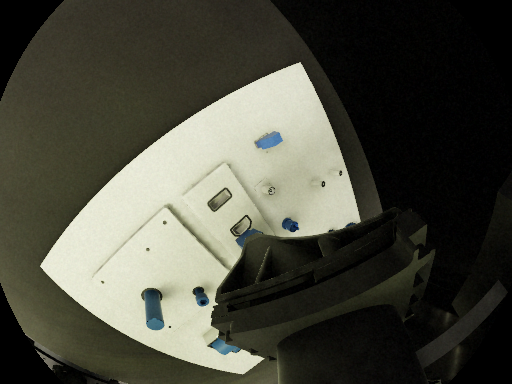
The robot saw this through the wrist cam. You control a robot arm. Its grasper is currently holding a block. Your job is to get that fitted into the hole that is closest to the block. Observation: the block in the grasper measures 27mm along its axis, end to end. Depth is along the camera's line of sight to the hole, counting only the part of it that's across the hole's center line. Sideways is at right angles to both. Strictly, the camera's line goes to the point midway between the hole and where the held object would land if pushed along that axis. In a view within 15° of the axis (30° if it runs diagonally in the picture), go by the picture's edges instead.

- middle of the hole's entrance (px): [242, 227]
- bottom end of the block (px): [243, 237]
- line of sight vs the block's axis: 32°
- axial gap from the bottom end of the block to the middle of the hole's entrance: 6.7 mm
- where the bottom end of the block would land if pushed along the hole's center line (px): [240, 234]
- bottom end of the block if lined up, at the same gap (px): [245, 229]
